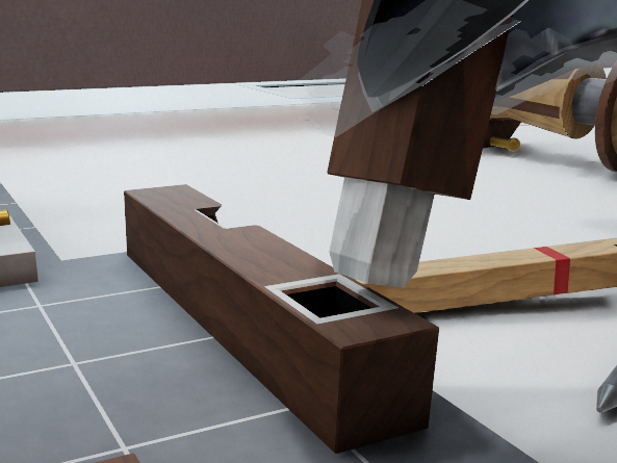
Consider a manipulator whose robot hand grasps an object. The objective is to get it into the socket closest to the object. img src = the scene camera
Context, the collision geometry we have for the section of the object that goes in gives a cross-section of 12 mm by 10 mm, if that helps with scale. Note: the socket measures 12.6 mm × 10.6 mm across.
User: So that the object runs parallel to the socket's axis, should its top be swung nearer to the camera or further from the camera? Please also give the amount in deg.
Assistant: 14° nearer
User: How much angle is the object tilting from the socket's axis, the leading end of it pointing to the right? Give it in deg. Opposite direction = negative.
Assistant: -8
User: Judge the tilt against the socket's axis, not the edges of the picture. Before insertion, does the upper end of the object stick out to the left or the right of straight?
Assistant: right
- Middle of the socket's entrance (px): (329, 297)
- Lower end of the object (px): (368, 279)
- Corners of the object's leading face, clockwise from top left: (329, 270), (369, 275), (407, 288), (367, 283)
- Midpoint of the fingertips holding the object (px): (410, 79)
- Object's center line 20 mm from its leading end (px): (394, 161)
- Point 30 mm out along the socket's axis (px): (338, 117)
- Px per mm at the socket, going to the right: 5.9
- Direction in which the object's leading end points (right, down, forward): [-0.19, 0.97, 0.15]
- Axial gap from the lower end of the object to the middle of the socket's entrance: 0.003 m
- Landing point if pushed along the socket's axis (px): (366, 297)
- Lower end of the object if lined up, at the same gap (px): (330, 279)
